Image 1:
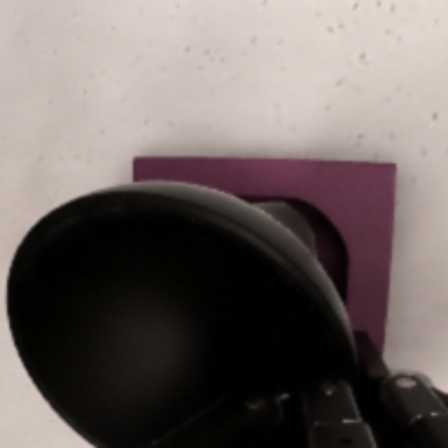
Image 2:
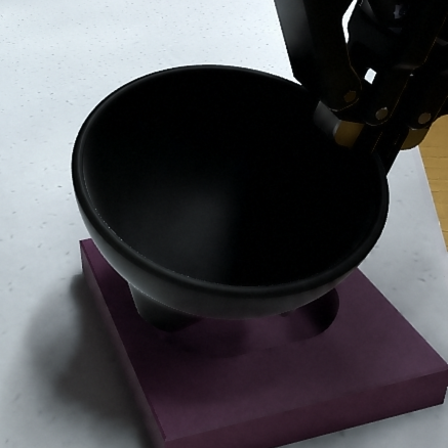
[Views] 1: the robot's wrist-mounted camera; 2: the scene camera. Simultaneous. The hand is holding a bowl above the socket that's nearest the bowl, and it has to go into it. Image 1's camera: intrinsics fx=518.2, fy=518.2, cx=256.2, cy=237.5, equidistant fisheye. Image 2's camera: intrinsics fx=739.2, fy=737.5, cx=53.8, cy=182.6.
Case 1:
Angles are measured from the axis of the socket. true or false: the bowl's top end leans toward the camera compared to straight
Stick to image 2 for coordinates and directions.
true
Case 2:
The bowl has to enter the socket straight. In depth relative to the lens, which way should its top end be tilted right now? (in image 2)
Away from the lens
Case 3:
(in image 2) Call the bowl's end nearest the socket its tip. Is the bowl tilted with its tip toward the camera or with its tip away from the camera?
It's tilted 16° with its tip away from the camera.
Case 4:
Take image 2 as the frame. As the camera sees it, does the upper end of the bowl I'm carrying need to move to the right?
No
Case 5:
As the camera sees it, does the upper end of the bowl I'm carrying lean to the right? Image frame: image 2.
Yes
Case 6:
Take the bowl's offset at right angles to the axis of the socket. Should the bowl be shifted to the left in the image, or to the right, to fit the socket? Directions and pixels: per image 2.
It should be shifted to the right.
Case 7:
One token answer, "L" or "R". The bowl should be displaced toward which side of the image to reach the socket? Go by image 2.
R
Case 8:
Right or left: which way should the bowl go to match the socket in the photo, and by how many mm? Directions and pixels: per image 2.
Right, 11.2 mm
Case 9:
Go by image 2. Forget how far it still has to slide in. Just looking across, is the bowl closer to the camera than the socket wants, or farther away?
farther away
